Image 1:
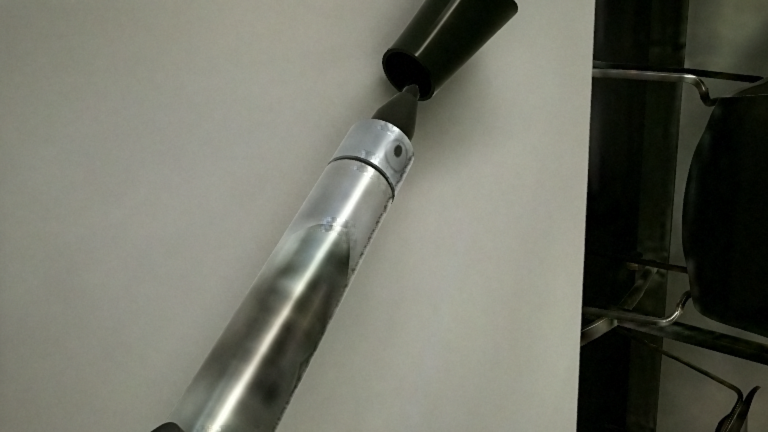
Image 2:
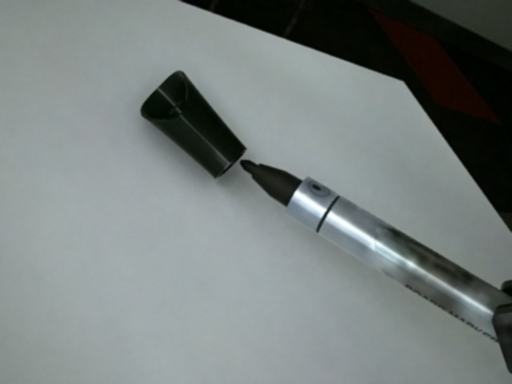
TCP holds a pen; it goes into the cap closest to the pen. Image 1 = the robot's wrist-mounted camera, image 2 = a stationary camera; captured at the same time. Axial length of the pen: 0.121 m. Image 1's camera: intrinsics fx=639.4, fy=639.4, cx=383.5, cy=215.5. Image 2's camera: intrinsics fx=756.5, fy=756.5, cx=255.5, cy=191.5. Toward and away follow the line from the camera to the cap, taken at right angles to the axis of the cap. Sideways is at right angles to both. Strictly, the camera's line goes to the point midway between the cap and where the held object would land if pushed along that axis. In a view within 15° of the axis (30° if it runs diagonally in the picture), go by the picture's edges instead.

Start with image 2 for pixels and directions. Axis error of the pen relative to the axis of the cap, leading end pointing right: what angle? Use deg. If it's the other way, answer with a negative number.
-14
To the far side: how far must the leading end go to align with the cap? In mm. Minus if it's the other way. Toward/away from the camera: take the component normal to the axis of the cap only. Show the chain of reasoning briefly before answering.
Image 2: leading end at [240, 161], cap at [231, 164]
Image 1: leading end at [415, 86], cap at [408, 75]
Let g be the gap along the axis, d the offset away from image 2's camera, and s the offset to the right in image 2
s ≈ 3.0 mm
In image 2 it looks 1.3 mm out along the axis: 1.0 g + 0.07 d = 1.3
In image 1 it looks 3.0 mm across the axis (right is positive): 0.46 d + 0.89 s = 3.0
Solving: g = 1.2 mm, d = 0.7 mm
=> -0.7
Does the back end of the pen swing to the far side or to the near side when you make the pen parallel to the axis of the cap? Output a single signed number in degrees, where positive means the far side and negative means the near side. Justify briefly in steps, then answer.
If it were straight, the pen would be seen about 86° from end-on
It's seen about 76° from end-on
Its back end leans 86 - 76 = 10° to the near side, so its leading end points to the far side
=> 10
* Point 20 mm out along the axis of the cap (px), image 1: [359, 127]
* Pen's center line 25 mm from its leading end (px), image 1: [378, 151]
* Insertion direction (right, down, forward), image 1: [0.58, -0.70, 0.42]
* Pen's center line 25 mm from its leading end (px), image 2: [300, 197]
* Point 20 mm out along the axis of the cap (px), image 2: [270, 205]
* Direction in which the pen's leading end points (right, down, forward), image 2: [-0.84, -0.51, 0.20]
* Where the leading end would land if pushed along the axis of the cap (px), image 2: [237, 158]
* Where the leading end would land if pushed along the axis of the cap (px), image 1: [418, 83]
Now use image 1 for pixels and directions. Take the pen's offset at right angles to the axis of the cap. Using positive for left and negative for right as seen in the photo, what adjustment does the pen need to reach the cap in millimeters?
+3.1 mm
